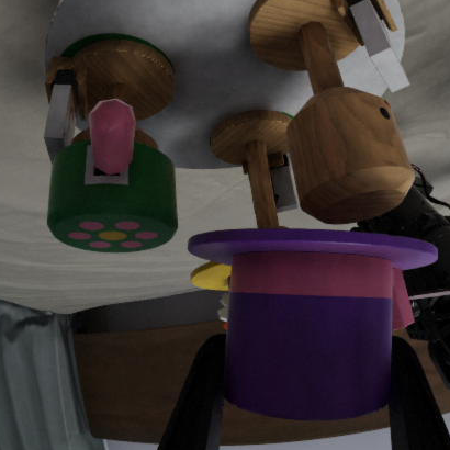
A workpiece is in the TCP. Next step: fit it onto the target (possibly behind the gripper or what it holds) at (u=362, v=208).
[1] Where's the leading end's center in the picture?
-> [312, 253]
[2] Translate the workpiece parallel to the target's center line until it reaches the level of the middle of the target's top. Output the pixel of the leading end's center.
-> [306, 222]
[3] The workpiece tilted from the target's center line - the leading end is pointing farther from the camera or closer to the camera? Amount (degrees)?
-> Closer, 3 deg
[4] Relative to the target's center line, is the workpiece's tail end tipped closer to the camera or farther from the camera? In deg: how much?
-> Farther, 3 deg
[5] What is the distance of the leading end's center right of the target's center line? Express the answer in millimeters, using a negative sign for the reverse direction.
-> -18.3
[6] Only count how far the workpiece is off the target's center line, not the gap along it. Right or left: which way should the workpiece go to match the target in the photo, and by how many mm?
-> Right, 18.3 mm
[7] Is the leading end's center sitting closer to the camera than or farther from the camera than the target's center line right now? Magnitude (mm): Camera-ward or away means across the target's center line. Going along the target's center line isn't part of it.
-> Farther, 0.7 mm
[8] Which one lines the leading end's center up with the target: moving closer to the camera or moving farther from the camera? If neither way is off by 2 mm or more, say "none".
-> none
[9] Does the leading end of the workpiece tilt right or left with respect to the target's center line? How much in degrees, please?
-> Right, 14 deg
